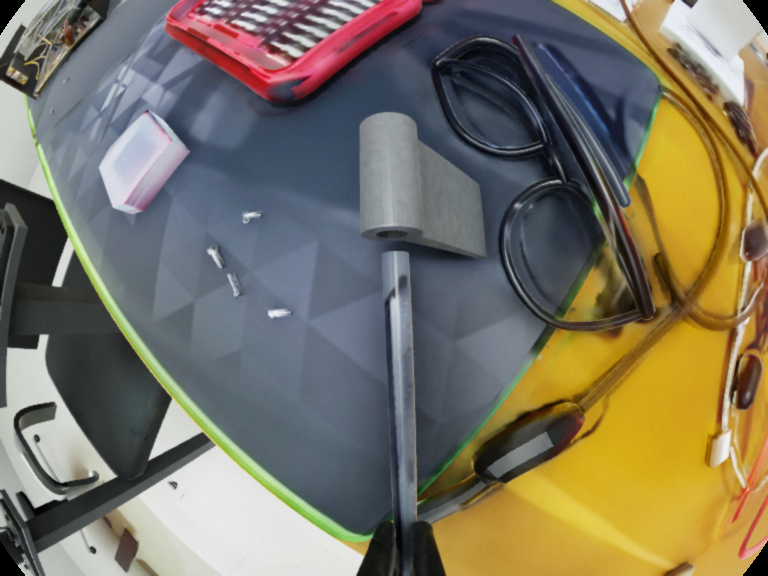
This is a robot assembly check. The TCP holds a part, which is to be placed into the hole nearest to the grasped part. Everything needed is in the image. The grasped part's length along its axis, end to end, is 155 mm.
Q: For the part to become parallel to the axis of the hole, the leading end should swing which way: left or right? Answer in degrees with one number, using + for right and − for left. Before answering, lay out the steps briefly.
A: Leading end at (395, 253)
50 mm back along its center line: (402, 437)
If it were straight, that would be at (400, 437)
The difference has a component of 2.8 px right
At about 3.68 px/mm, that's 2.8 / 3.68 = 0.8 mm
Its tail end leans asin(0.8 / 50) = 1° that way, so its leading end points left
Answer: 1
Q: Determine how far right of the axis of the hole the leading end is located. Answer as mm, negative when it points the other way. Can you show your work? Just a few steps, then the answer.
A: Leading end at (395, 253), hole at (392, 234)
Gap along the axis ≈ 3.6 mm
Pushed straight in, it lands at (394, 240)
Its miss has a component of 2.3 px right
Scale that way ≈ 3.91 px/mm
Offset = 2.3 / 3.91 = 0.6 mm
Answer: 0.6
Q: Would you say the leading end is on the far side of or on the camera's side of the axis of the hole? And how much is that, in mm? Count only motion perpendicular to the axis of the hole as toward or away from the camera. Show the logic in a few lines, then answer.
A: Leading end at (395, 253), hole at (392, 234)
Gap along the axis ≈ 3.6 mm
Pushed straight in, it lands at (394, 240)
Its miss has a component of 6.0 px away from the camera
Scale that way ≈ 0.89 px/mm
Offset = 6.0 / 0.89 = 6.7 mm
Answer: far side, 6.7 mm
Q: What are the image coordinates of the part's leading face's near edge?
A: (395, 250)
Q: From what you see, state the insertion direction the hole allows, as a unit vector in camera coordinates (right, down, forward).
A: [-0.03, -1.00, 0.07]
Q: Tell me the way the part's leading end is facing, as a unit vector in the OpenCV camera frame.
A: [-0.04, -1.00, 0.08]
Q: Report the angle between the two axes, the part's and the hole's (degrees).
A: 1°
